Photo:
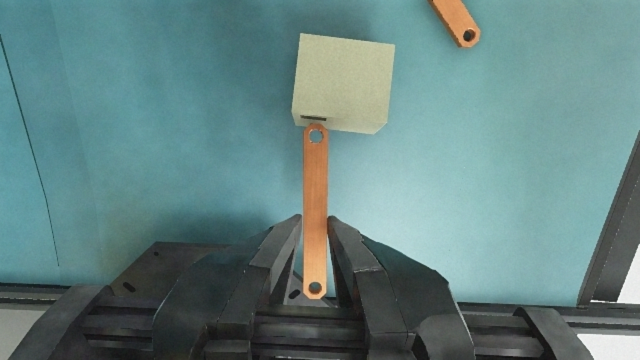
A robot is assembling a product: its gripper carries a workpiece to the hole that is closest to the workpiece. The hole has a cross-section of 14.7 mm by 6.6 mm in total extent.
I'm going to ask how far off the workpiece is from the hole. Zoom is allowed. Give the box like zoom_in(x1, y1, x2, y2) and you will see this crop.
zoom_in(260, 80, 380, 200)
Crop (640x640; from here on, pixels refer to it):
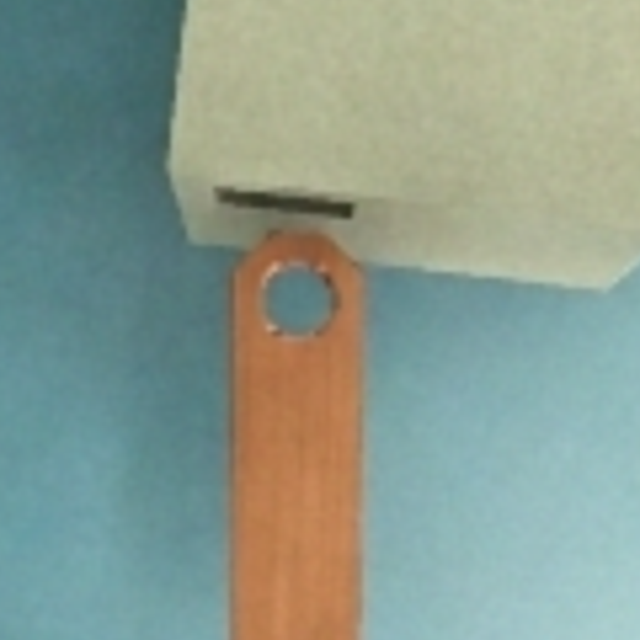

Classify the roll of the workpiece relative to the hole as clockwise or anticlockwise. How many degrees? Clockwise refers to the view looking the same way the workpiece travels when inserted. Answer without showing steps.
1° clockwise

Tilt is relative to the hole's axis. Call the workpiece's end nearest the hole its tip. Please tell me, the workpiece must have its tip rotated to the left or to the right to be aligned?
To the right.

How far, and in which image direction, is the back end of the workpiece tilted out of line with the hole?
6° to the right

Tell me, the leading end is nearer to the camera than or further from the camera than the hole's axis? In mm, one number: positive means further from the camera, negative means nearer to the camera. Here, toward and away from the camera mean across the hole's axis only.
3

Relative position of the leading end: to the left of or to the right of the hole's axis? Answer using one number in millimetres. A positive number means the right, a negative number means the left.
2

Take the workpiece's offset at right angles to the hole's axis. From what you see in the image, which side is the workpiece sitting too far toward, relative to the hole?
The right

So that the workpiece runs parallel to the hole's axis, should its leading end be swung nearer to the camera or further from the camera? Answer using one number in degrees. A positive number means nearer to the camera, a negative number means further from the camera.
-8

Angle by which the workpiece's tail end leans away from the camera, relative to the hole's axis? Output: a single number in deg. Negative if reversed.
8
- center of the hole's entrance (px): (284, 203)
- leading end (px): (297, 234)
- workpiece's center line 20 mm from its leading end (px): (296, 422)
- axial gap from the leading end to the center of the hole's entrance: 2 mm
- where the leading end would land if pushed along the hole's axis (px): (300, 211)
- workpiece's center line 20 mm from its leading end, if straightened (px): (277, 420)
